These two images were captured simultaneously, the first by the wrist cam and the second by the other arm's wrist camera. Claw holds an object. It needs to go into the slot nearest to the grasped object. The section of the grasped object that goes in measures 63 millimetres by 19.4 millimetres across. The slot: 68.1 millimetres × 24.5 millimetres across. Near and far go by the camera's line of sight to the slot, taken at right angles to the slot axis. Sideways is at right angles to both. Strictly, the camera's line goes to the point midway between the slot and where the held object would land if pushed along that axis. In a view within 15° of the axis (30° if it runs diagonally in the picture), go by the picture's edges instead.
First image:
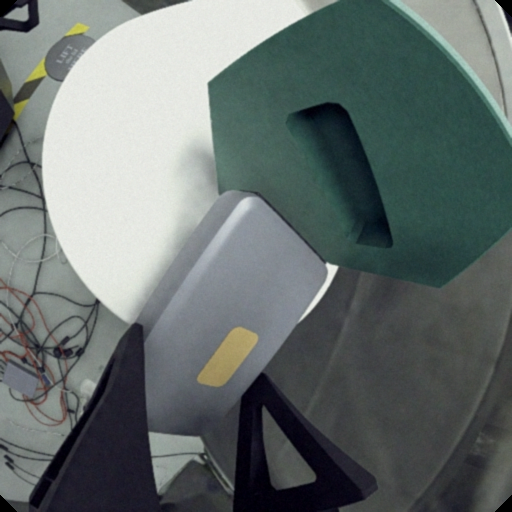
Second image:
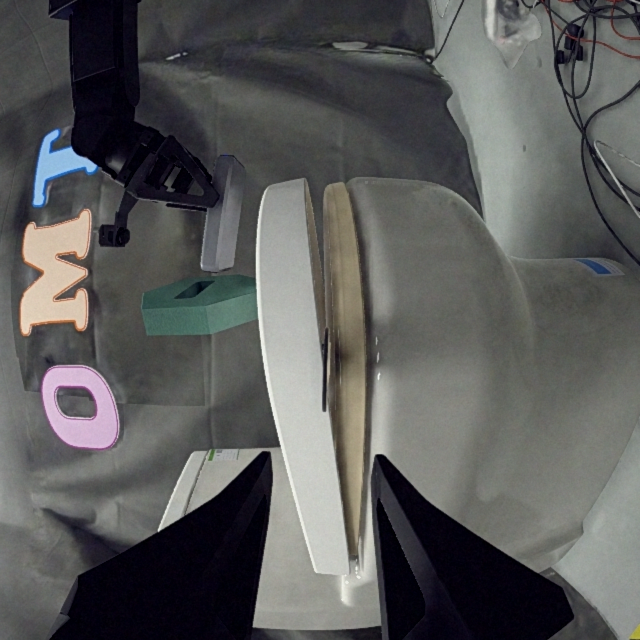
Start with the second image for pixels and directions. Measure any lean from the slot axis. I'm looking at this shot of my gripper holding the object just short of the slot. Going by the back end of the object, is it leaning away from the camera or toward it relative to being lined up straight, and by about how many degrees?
Away from the camera, 4°
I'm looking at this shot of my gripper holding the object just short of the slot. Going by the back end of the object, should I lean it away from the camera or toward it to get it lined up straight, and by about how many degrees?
Toward the camera, 4°
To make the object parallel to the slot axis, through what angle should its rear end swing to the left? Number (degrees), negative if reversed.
13
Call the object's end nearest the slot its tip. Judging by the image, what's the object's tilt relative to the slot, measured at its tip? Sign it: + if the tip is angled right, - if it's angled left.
-13°
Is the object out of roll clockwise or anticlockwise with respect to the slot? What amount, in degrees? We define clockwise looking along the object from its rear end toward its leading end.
Anticlockwise, 1 degree
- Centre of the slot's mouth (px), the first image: (348, 188)
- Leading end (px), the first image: (288, 229)
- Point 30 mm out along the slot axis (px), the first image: (313, 249)
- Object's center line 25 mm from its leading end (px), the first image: (255, 277)
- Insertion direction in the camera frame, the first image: [0.55, -0.78, 0.30]
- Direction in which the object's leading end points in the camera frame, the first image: [0.57, -0.82, 0.07]
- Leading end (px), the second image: (217, 270)
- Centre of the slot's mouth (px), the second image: (195, 288)
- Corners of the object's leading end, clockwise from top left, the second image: (202, 271), (218, 268), (231, 269), (216, 273)
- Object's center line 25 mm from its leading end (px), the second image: (220, 247)
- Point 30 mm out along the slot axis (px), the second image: (191, 261)
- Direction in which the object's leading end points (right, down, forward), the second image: [-0.15, 0.97, 0.22]
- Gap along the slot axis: 16.4 mm
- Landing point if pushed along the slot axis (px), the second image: (219, 285)
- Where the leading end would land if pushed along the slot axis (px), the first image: (306, 203)
